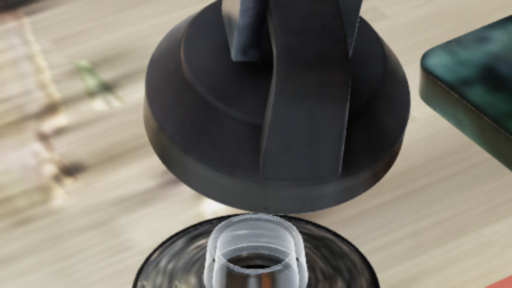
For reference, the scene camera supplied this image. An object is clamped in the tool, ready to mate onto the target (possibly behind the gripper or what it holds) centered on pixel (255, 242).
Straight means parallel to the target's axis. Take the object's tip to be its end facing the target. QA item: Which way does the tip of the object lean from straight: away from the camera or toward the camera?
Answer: The tip leans 9° away from the camera.

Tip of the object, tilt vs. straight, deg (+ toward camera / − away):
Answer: -9°

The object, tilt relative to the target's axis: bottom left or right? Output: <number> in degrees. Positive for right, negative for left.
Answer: -6

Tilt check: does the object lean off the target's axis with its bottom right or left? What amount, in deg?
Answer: 6° left

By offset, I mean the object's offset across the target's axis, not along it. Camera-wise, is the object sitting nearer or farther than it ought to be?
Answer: farther

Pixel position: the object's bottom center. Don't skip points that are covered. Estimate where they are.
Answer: (274, 116)

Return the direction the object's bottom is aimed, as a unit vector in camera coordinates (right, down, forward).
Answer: [-0.09, 0.69, 0.72]

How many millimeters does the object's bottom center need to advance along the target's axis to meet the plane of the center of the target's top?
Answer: 33 mm

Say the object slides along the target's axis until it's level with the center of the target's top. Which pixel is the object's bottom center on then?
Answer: (274, 203)

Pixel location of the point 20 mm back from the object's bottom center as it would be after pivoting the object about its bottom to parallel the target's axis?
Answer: (274, 59)
